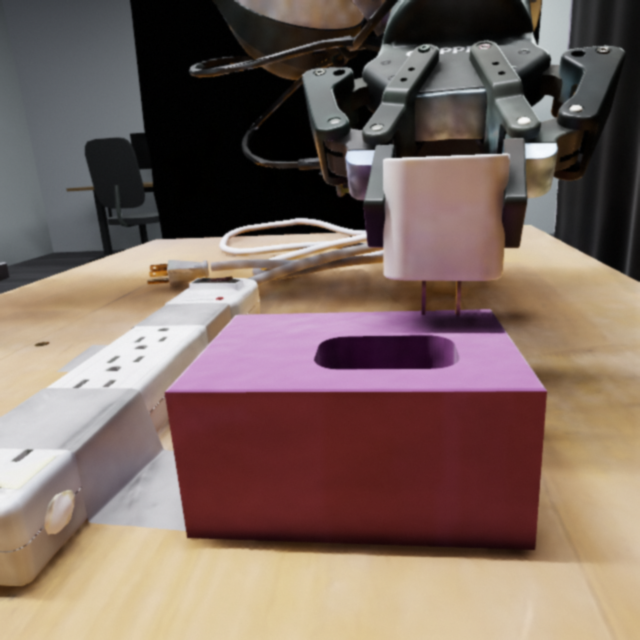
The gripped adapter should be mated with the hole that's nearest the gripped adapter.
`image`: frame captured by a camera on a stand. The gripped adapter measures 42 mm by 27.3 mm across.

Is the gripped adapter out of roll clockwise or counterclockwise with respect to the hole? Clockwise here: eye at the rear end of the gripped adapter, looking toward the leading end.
clockwise
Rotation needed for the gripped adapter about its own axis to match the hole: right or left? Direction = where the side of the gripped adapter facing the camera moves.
right
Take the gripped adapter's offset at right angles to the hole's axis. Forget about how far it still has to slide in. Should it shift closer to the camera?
Yes
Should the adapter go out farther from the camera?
No
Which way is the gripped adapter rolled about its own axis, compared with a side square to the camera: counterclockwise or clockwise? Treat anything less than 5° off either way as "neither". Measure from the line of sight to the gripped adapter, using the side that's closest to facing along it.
neither
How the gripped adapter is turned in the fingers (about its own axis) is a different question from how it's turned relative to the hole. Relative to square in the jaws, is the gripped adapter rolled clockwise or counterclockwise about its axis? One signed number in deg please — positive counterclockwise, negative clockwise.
3
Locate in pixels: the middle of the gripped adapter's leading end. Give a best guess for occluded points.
(440, 314)
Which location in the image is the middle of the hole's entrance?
(385, 351)
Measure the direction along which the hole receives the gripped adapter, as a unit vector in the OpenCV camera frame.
[0.06, 0.96, 0.29]
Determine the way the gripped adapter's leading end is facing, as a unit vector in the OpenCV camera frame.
[0.04, 0.96, 0.29]
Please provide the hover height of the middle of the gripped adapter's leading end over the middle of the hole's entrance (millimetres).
2.4 mm
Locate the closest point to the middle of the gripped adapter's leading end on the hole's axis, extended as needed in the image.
(385, 344)
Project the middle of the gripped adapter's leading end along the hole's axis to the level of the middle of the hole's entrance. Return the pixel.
(440, 320)
